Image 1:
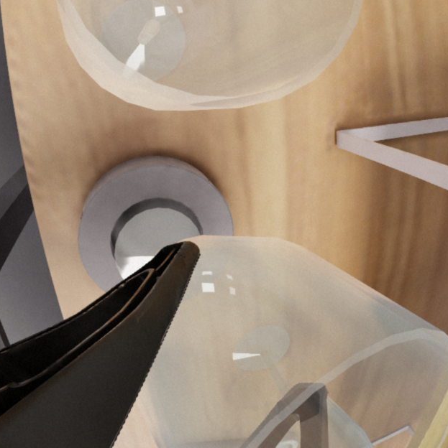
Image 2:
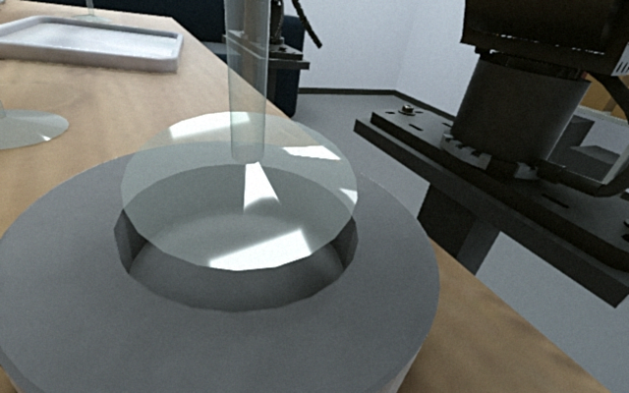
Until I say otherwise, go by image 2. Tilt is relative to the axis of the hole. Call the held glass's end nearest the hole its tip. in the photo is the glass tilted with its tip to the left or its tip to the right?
right
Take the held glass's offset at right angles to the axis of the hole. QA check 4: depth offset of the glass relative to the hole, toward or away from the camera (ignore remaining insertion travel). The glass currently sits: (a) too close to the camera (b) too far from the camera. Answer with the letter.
b
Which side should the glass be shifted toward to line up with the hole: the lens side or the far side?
the lens side
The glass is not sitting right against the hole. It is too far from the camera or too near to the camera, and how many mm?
Too far from the camera, by 0.9 mm.
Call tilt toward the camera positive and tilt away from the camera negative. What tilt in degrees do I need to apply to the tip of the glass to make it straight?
+13°
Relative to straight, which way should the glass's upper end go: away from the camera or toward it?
Its upper end should go away from the camera.
